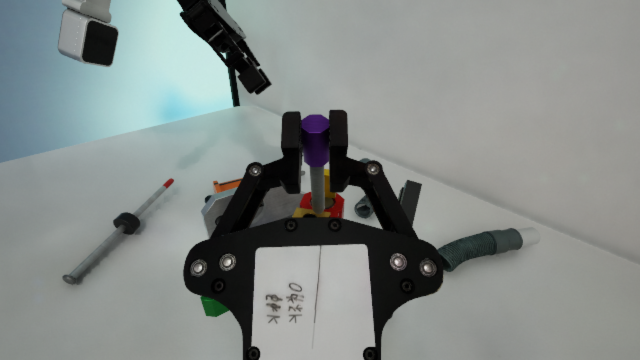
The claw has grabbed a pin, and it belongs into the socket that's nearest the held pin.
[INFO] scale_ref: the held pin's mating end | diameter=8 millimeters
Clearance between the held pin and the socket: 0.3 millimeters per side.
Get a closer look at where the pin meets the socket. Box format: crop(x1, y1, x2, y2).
crop(270, 140, 370, 240)
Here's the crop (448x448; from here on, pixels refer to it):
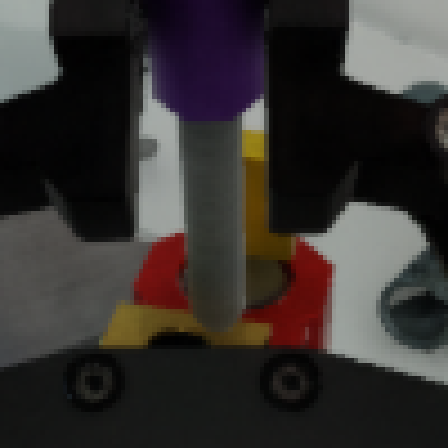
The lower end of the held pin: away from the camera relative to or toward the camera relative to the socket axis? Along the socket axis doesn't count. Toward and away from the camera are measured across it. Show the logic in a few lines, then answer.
Leading end at (217, 319), socket at (179, 349)
Gap along the axis ≈ 3.7 mm
Pushed straight in, it lands at (217, 339)
Its miss has a component of 10.0 px away from the camera
Scale that way ≈ 4.25 px/mm
Offset = 10.0 / 4.25 = 2.4 mm
Final answer: away
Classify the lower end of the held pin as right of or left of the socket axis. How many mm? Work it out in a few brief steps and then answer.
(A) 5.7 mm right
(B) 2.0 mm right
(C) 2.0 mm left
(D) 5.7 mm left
Leading end at (217, 319), socket at (179, 349)
Gap along the axis ≈ 3.7 mm
Pushed straight in, it lands at (217, 339)
Its miss has a component of 38.2 px right
Scale that way ≈ 6.74 px/mm
Offset = 38.2 / 6.74 = 5.7 mm
Final answer: A
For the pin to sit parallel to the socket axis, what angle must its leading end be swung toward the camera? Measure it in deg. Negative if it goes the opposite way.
+20
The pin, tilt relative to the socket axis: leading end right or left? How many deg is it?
right, 2°
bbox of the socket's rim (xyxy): [149, 330, 209, 368]
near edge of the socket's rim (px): (179, 369)
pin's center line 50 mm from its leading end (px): (209, 93)
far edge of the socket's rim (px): (179, 330)
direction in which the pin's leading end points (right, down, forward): [0.02, 0.62, 0.79]
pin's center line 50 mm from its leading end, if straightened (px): (218, 8)
